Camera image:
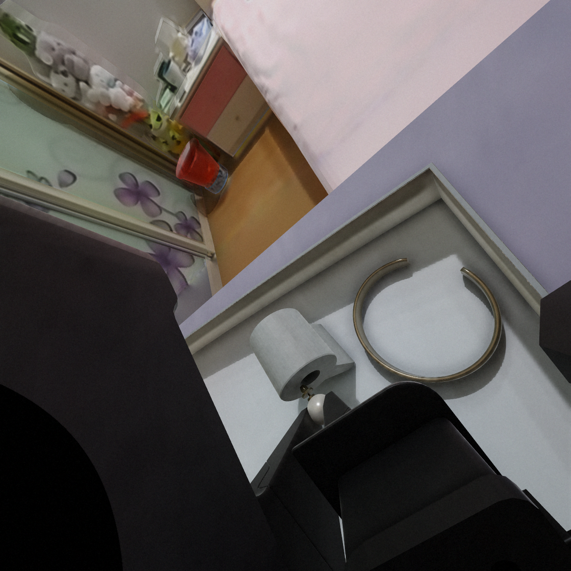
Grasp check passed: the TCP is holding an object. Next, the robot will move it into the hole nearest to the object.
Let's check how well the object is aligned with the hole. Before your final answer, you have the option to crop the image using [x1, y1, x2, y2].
[260, 330, 360, 430]
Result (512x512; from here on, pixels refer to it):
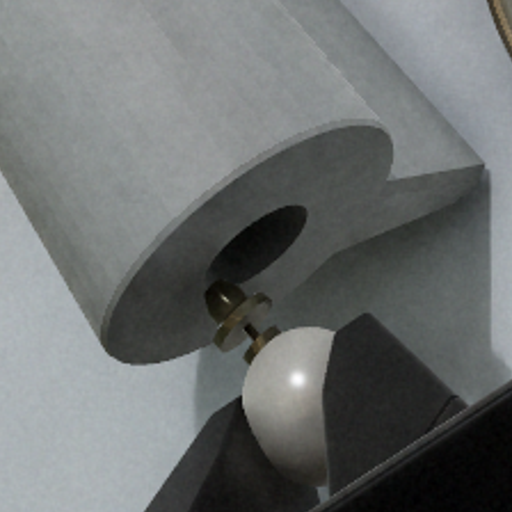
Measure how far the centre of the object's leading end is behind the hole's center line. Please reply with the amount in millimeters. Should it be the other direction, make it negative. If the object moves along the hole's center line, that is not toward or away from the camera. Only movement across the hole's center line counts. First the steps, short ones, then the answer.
Leading end at (211, 286), hole at (256, 248)
Gap along the axis ≈ 1.3 mm
Pushed straight in, it lands at (204, 275)
Its miss has a component of 10.8 px toward the viewer
Scale that way ≈ 3.59 px/mm
Offset = 10.8 / 3.59 = 3.0 mm
Answer: -3.0
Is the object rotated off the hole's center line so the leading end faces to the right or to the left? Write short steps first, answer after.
Leading end at (211, 286)
10 mm back along its center line: (283, 369)
If it were straight, that would be at (272, 376)
The difference has a component of 13.1 px to the right
At about 10.99 px/mm, that's 13.1 / 10.99 = 1.2 mm
Its tail end leans asin(1.2 / 10) = 7° that way, so its leading end points to the left
Answer: Left
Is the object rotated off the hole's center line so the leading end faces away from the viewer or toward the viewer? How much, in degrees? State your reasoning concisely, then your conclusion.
If it were straight, the object would be seen about 71° from end-on
It's seen about 74° from end-on
Its tail end leans 74 - 71 = 3° away from the viewer, so its leading end points toward the viewer
Answer: Toward, 3°
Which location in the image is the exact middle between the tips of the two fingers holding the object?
(322, 416)
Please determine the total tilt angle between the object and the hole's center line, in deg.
8°
